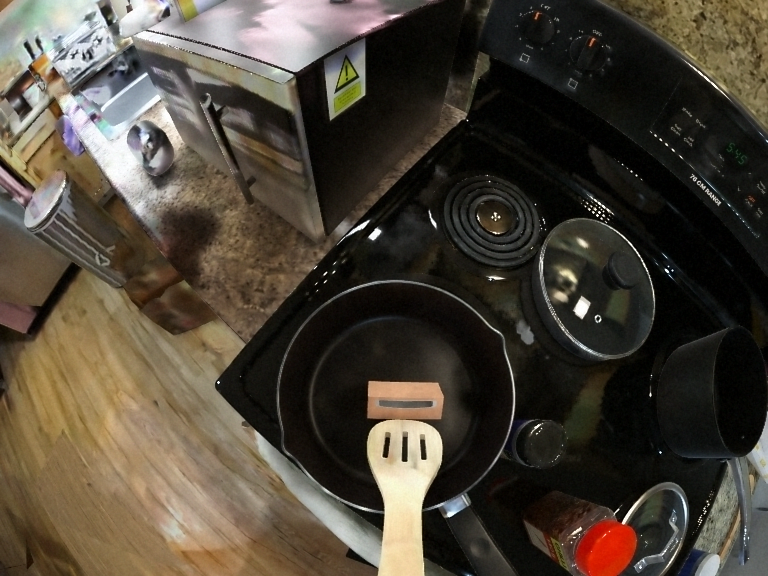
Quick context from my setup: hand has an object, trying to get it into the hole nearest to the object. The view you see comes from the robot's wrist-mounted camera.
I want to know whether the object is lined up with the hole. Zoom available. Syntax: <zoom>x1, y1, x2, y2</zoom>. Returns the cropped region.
<zoom>240, 306, 510, 576</zoom>
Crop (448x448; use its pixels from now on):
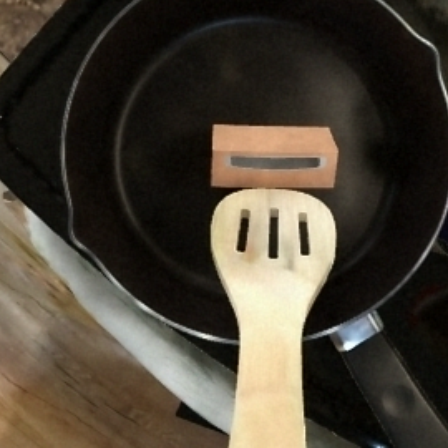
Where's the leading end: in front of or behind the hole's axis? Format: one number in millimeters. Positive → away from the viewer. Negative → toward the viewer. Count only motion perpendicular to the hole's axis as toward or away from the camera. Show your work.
Leading end at (274, 192), hole at (275, 163)
Gap along the axis ≈ 1.0 mm
Pushed straight in, it lands at (274, 191)
Its miss has a component of 27.6 px away from the viewer
Scale that way ≈ 1.58 px/mm
Offset = 27.6 / 1.58 = 17.5 mm
So: 17.5
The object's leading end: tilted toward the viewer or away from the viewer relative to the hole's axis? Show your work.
If it were straight, the object would be seen about 32° from end-on
It's seen about 27° from end-on
Its back end leans 32 - 27 = 5° toward the viewer, so its leading end points away from the viewer
So: away
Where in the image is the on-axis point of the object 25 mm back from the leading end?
(274, 214)
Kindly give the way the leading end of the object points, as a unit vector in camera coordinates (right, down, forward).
[0.07, -0.06, 1.00]
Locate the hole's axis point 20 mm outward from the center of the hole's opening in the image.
(279, 182)
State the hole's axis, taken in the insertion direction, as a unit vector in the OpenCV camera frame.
[-0.03, -0.15, 0.99]
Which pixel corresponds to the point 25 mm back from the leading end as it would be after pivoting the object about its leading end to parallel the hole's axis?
(279, 218)
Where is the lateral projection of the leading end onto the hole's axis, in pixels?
(275, 164)
